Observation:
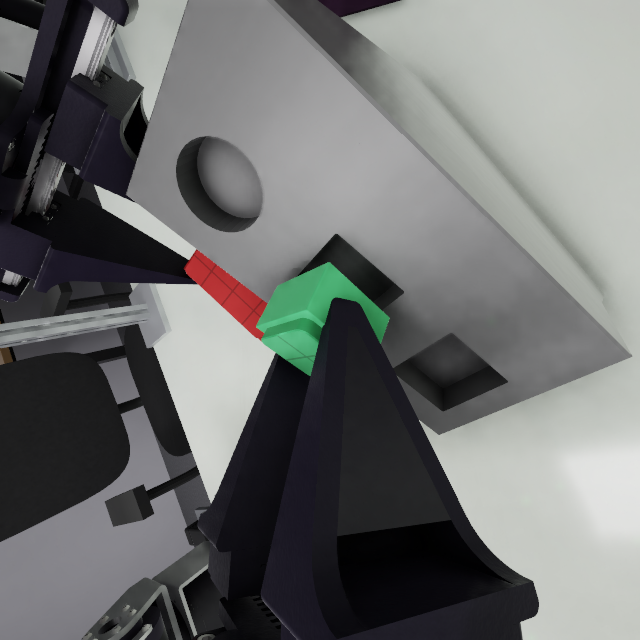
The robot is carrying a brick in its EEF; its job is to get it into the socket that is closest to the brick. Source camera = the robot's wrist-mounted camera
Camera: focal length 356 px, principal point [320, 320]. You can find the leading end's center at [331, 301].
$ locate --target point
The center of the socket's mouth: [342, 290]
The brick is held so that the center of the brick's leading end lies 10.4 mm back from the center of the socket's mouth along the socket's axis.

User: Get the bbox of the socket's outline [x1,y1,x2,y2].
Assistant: [286, 232, 405, 336]
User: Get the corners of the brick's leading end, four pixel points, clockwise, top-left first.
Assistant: [276, 285], [329, 261], [390, 318], [333, 331]
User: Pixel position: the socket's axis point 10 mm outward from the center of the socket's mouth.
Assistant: [336, 304]
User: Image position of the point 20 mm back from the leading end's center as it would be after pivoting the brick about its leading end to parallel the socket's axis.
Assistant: [316, 335]
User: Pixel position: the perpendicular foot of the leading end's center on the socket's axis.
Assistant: [336, 305]
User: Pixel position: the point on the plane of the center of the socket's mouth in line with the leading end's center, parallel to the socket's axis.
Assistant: [337, 286]
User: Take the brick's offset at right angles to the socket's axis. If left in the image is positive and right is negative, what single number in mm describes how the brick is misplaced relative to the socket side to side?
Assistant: +2 mm
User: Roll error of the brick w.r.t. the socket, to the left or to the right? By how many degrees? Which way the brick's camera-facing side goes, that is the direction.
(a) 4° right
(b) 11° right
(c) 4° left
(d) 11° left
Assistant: b
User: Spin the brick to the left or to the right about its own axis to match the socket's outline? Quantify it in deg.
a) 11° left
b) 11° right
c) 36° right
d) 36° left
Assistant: a
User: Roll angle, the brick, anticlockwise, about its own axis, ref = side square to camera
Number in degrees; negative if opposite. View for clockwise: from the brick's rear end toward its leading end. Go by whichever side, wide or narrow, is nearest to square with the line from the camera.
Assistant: -30
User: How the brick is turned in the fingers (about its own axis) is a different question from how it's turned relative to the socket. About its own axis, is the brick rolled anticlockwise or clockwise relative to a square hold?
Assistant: Clockwise
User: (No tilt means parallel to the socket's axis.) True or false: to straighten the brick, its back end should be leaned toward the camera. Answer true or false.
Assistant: true
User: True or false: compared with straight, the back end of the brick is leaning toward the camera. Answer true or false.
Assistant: false
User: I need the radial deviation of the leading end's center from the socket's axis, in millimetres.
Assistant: 2 mm
